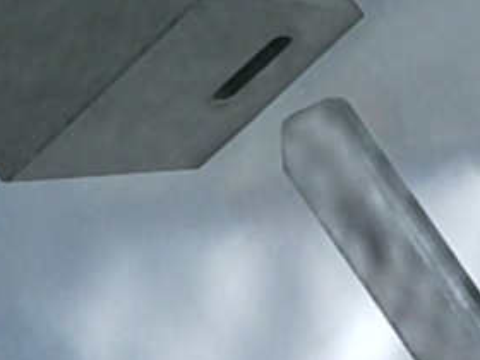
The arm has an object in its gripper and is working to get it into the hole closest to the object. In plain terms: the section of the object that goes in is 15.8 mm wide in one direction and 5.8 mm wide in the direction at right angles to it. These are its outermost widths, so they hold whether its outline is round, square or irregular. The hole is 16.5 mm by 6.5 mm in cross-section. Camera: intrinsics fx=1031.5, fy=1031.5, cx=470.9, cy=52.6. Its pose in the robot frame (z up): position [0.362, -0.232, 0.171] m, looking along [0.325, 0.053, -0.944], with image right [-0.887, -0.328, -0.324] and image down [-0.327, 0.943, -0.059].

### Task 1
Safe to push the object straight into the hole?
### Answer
Not yet. Twist the object 6° clockwise, as seen from its back end. Shift the object 1.9 mm to the left and 1.7 mm nearer to the camera. Then push it straight in.
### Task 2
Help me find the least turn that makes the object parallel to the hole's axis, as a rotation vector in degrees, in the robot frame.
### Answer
[1, 1, 1]
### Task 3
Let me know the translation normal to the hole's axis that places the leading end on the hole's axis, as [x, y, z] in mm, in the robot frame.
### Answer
[0.6, 0.9, 2.3]
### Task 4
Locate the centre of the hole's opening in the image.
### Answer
[252, 68]
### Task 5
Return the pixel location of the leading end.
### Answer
[296, 110]
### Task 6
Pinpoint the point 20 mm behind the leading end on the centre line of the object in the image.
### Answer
[365, 208]
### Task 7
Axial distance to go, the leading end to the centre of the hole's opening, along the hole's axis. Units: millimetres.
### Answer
9.9 mm
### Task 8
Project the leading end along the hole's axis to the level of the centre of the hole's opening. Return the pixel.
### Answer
[264, 64]
